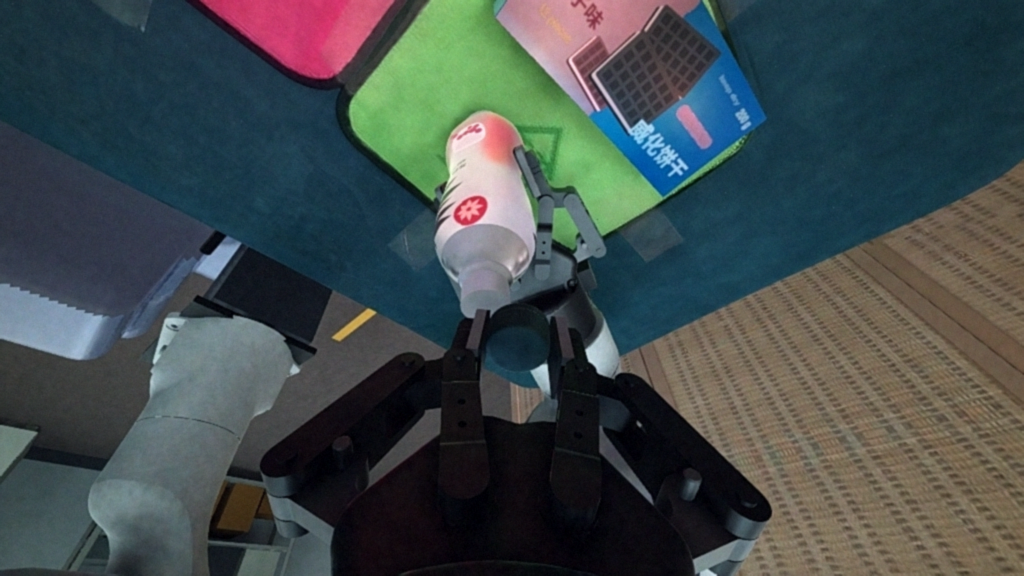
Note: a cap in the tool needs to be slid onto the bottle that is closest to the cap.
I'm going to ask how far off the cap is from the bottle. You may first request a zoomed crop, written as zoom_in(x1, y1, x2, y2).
zoom_in(390, 210, 580, 400)
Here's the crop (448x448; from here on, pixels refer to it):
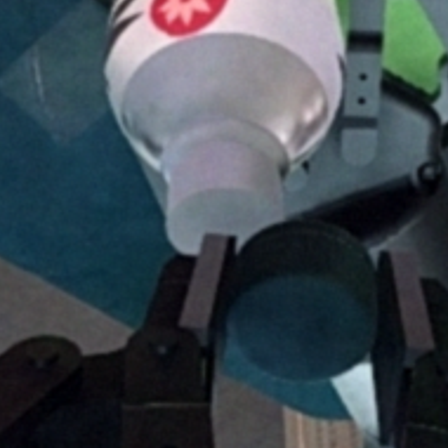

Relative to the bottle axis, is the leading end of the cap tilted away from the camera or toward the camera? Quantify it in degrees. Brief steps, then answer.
Leading end at [303, 277]
10 mm back along its center line: [302, 307]
If it were straight, that would be at [306, 315]
The difference has a component of 6.6 px toward the camera
At about 2.78 px/mm, that's 6.6 / 2.78 = 2.4 mm
Its back end leans asin(2.4 / 10) = 14° that way, so its leading end points away from the camera
So: away, 14°

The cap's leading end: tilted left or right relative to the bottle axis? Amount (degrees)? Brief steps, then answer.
Leading end at [303, 277]
10 mm back along its center line: [302, 307]
If it were straight, that would be at [306, 315]
The difference has a component of 4.3 px left
At about 4.75 px/mm, that's 4.3 / 4.75 = 0.9 mm
Its back end leans asin(0.9 / 10) = 5° that way, so its leading end points right
So: right, 5°
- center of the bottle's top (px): [225, 229]
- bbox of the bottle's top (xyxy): [166, 188, 283, 265]
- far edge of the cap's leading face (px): [302, 331]
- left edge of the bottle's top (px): [166, 231]
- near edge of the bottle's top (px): [221, 188]
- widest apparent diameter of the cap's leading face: 145 px
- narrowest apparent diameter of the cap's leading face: 113 px
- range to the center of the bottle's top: 19.8 cm
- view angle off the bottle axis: 49°
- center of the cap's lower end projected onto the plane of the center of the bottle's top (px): [300, 228]
